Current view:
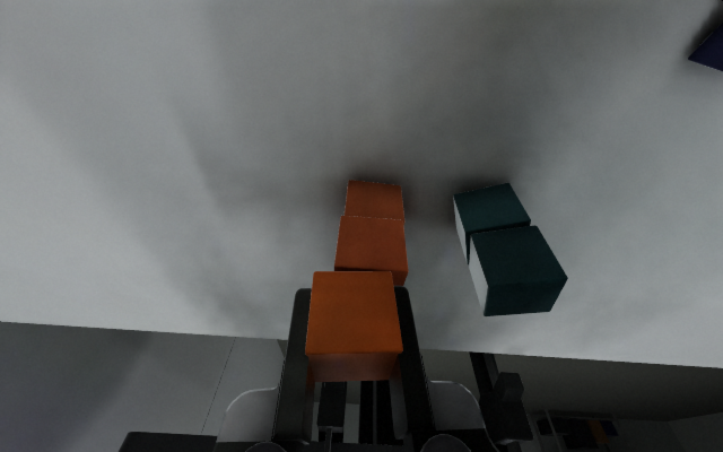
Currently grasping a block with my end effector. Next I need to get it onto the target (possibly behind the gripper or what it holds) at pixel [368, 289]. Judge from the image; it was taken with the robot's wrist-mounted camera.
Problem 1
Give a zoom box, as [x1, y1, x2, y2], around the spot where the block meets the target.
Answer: [260, 250, 450, 440]
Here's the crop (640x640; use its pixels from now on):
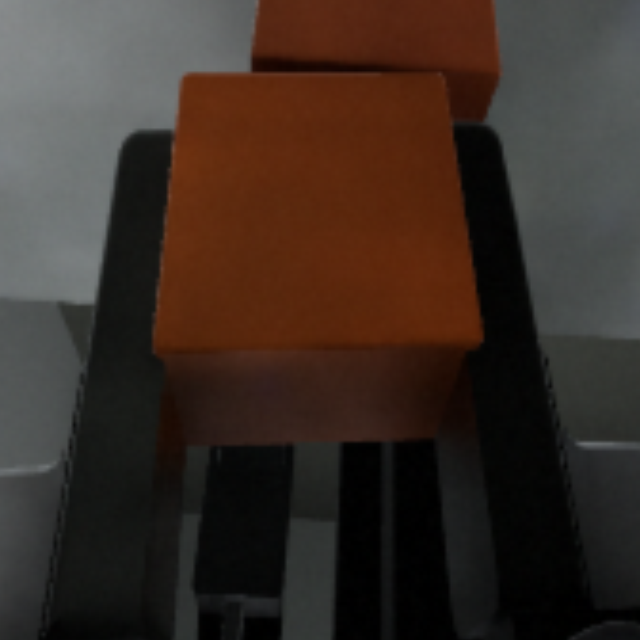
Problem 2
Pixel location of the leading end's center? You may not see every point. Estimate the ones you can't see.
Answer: (309, 140)
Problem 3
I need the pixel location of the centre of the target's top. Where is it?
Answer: (365, 132)
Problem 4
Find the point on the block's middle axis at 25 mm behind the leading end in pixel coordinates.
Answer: (315, 394)
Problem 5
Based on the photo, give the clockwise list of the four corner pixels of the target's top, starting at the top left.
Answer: (247, 56), (505, 74), (461, 195), (249, 181)
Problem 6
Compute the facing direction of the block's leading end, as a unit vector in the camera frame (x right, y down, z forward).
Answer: [-0.05, -0.70, 0.71]
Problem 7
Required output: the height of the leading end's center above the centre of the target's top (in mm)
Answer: 3 mm
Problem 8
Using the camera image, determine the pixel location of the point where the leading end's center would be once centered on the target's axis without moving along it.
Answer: (365, 154)
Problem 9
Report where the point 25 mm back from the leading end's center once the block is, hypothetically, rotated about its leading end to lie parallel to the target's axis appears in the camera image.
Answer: (291, 397)
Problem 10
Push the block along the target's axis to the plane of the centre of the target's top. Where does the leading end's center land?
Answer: (311, 118)
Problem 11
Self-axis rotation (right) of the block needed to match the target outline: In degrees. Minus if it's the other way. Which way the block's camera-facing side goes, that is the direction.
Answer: +0.3
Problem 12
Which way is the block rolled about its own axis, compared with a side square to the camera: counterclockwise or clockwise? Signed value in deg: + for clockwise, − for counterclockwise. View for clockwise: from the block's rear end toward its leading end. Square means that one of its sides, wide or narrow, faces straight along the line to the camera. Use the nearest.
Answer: +2.9
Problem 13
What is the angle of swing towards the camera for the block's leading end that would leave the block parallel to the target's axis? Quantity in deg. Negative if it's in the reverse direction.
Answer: +1.6
